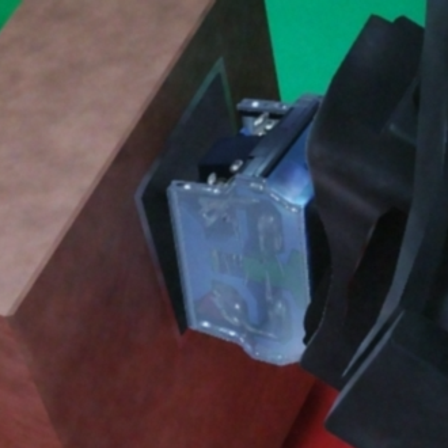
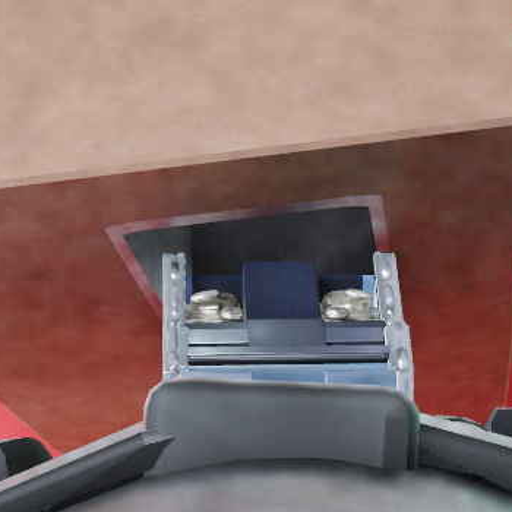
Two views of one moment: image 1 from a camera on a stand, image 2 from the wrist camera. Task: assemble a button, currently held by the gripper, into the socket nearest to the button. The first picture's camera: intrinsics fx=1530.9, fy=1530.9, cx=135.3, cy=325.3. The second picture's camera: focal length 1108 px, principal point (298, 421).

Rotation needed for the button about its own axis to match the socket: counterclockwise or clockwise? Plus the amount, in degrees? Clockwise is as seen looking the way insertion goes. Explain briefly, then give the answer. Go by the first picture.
Across its leading end, its midline runs from (205, 140) to (224, 280)
Matched to the socket, that would run from (196, 152) to (232, 268)
So it's rolled about 13° clockwise
So: Counterclockwise, 13 deg
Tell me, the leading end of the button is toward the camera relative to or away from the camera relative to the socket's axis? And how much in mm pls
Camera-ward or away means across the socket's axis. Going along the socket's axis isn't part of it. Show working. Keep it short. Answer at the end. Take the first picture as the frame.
The first picture: leading end at (215, 213), socket at (199, 207)
The second picture: leading end at (272, 310), socket at (269, 290)
Let g be the gap along the axis, d the offset away from the first picture's camera, and s the offset downward in the first picture
s ≈ 0.2 mm
In the first picture it looks 2.7 mm out along the axis: 0.92 g + 0.4 d = 2.7
In the second picture it looks 0.3 mm across the axis (right is positive): 0.69 d - 0.72 s = 0.3
Solving: g = 2.7 mm, d = 0.6 mm
So: Away, 0.6 mm
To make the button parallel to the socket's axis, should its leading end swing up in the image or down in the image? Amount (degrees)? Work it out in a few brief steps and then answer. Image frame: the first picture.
Leading end at (215, 213)
10 mm back along its center line: (267, 224)
If it were straight, that would be at (267, 226)
The difference has a component of 2.6 px up in the image
At about 5.9 px/mm, that's 2.6 / 5.9 = 0.4 mm
Its tail end leans asin(0.4 / 10) = 2° that way, so its leading end points down in the image
So: Up, 2 deg
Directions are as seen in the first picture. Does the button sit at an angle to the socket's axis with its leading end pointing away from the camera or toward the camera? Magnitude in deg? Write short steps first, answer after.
Leading end at (215, 213)
10 mm back along its center line: (267, 224)
If it were straight, that would be at (267, 226)
The difference has a component of 0.9 px toward the camera
At about 2.08 px/mm, that's 0.9 / 2.08 = 0.4 mm
Its tail end leans asin(0.4 / 10) = 2° that way, so its leading end points away from the camera
So: Away, 2 deg
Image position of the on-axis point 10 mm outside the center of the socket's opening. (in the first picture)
(252, 221)
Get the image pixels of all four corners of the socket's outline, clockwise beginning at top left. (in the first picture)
(219, 68), (250, 218), (181, 339), (140, 195)
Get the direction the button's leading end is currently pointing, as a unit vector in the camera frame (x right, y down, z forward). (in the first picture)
[-0.86, -0.22, 0.45]
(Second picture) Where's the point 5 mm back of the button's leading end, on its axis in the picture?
(274, 344)
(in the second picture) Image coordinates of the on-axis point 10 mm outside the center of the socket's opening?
(273, 359)
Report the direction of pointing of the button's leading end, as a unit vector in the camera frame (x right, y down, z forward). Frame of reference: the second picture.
[-0.06, -0.92, 0.39]
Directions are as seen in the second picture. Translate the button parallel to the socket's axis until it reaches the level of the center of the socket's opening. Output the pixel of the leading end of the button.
(271, 292)
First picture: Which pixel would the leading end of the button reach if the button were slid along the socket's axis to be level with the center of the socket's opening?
(200, 209)
